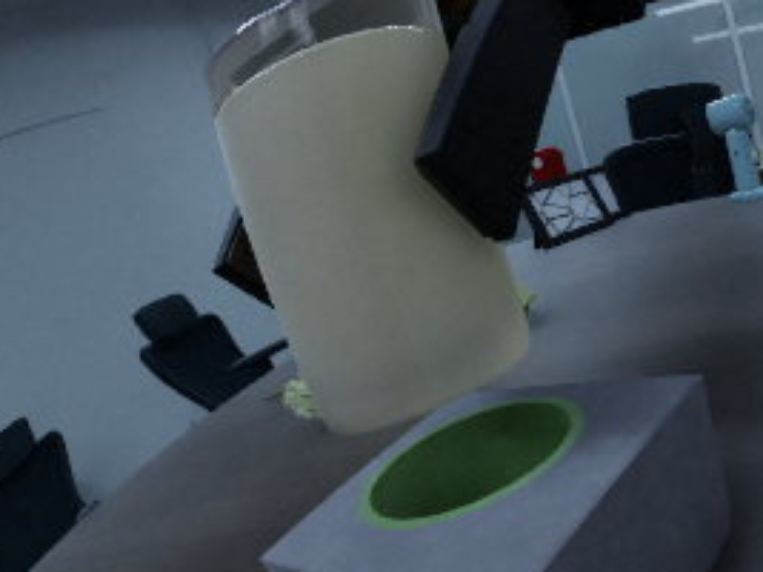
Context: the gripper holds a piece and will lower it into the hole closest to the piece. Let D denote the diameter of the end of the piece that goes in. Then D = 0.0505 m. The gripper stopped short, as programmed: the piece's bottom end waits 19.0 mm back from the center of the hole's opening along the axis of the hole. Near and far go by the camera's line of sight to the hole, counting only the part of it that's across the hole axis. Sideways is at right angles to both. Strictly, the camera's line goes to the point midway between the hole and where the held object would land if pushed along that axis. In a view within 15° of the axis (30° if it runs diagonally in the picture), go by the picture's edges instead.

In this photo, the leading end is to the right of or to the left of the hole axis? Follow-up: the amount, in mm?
2 mm left

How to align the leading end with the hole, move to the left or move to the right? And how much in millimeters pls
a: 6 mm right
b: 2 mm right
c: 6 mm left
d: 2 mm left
b

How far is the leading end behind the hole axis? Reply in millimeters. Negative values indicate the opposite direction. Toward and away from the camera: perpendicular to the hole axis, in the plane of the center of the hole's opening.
1
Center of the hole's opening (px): [467, 453]
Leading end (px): [428, 383]
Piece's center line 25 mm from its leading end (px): [390, 279]
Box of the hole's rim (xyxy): [370, 402, 570, 519]
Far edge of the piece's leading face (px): [421, 364]
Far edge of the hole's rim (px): [453, 422]
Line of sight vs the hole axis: 68.9°
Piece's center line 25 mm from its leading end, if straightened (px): [388, 280]
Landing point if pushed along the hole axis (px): [459, 455]
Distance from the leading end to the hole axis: 2 mm
